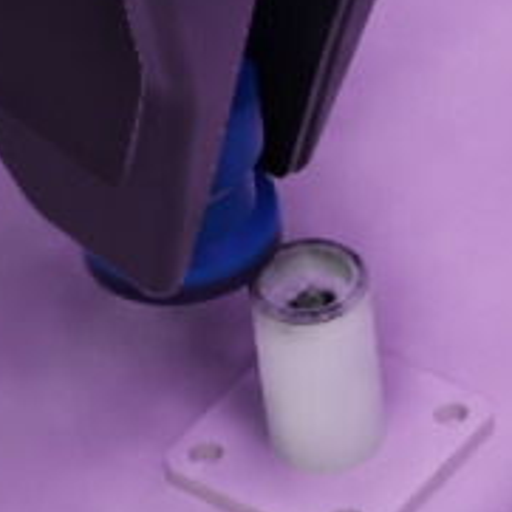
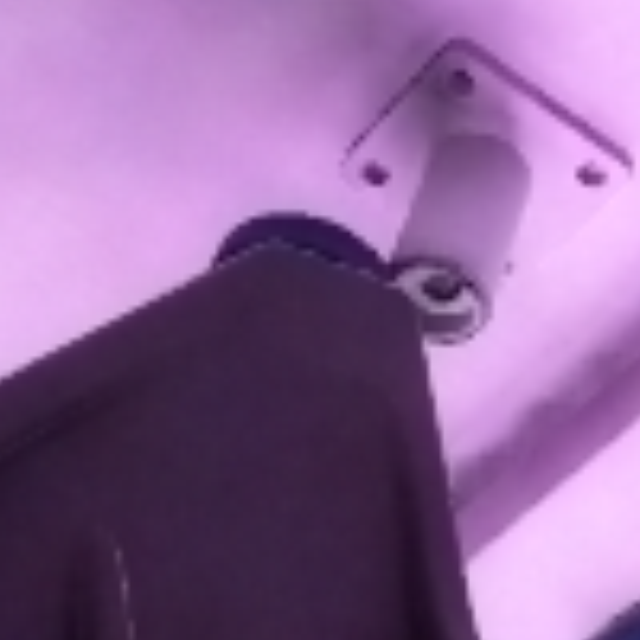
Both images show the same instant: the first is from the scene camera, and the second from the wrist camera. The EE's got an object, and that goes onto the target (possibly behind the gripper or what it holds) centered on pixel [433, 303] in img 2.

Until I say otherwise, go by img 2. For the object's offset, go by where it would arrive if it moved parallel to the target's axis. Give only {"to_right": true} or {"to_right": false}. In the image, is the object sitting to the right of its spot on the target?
{"to_right": false}
